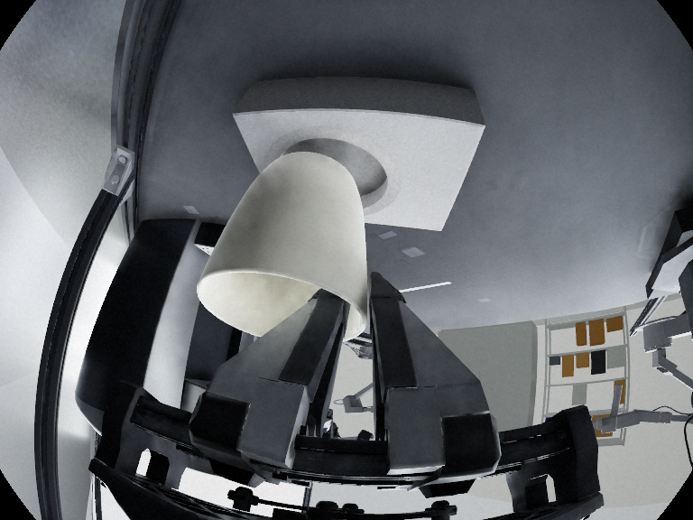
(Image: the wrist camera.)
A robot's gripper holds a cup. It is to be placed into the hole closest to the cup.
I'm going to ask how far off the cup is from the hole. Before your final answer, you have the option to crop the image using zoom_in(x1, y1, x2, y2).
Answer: zoom_in(160, 110, 450, 400)
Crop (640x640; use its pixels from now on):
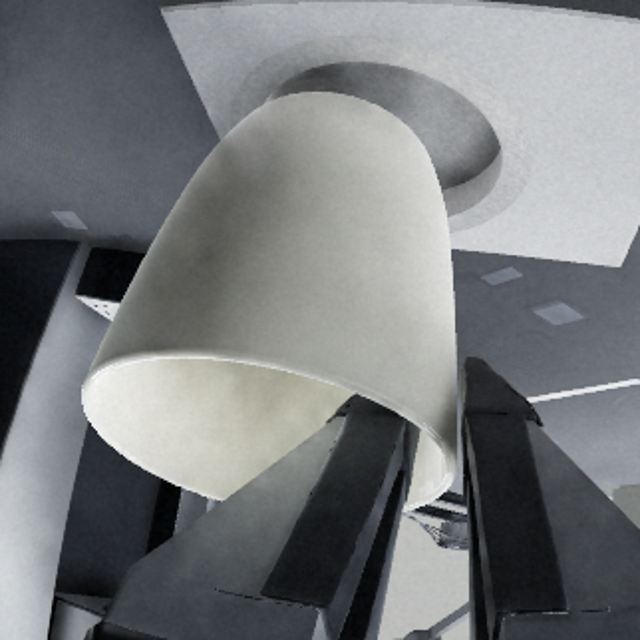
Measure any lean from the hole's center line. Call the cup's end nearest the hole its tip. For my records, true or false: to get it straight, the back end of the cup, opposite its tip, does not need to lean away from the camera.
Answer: False
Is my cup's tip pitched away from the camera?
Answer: Yes.
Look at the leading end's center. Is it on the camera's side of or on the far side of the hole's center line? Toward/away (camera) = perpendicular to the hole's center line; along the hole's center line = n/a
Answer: far side
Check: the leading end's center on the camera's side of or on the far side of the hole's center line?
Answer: far side
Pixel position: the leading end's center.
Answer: [330, 175]
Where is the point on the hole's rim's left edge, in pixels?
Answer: [257, 126]
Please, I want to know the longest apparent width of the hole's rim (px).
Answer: 247
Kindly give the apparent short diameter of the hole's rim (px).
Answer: 155
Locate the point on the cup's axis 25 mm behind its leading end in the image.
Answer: [313, 237]
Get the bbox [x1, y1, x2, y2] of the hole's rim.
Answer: [257, 61, 502, 222]
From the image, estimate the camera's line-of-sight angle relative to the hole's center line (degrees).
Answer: 52
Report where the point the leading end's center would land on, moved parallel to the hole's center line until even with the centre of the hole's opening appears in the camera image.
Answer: [335, 157]
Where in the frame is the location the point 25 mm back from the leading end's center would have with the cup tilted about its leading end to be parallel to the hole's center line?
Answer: [310, 248]
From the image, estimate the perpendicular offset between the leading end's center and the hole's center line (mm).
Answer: 13
